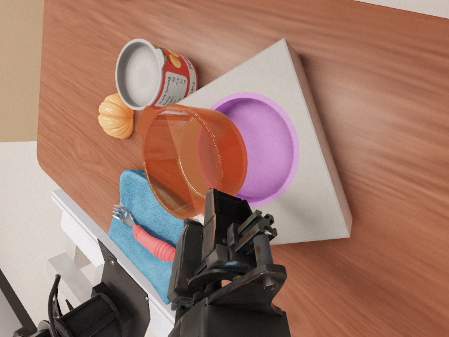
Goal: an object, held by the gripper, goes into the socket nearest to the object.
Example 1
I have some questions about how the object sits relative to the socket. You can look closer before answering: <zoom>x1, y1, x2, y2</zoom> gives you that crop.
<zoom>100, 0, 350, 250</zoom>
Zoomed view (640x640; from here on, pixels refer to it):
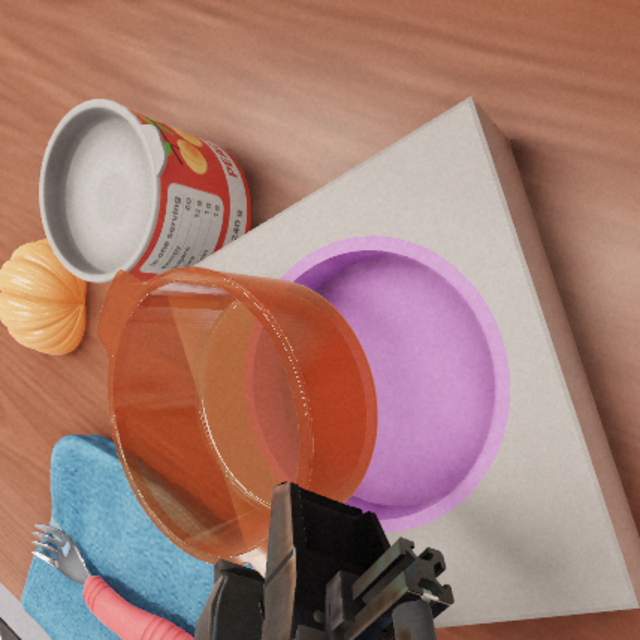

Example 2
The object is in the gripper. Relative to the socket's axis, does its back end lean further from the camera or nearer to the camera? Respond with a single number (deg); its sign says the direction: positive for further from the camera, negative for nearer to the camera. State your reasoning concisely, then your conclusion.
If it were straight, the object would be seen about 35° from end-on
It's seen about 43° from end-on
Its back end leans 43 - 35 = 8° further from the camera, so its leading end points nearer to the camera
Answer: 8

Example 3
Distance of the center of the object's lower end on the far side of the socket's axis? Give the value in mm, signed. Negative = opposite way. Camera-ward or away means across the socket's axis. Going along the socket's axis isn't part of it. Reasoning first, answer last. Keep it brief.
Leading end at (279, 403), socket at (359, 389)
Gap along the axis ≈ 5.8 mm
Pushed straight in, it lands at (289, 401)
Its miss has a component of 71.7 px further from the camera
Scale that way ≈ 2.55 px/mm
Offset = 71.7 / 2.55 = 28.1 mm
Answer: 28.1

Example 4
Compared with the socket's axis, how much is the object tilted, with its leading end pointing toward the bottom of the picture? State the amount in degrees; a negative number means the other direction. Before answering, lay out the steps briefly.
Leading end at (279, 403)
30 mm back along its center line: (213, 418)
If it were straight, that would be at (222, 414)
The difference has a component of 2.0 px toward the bottom of the picture
At about 3.36 px/mm, that's 2.0 / 3.36 = 0.6 mm
Its back end leans asin(0.6 / 30) = 1° that way, so its leading end points toward the top of the picture
Answer: -1

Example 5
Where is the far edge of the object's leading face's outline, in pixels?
(204, 417)

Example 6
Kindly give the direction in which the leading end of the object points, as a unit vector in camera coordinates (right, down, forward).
[0.62, -0.18, 0.77]

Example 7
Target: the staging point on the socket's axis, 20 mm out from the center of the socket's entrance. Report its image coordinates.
(329, 395)
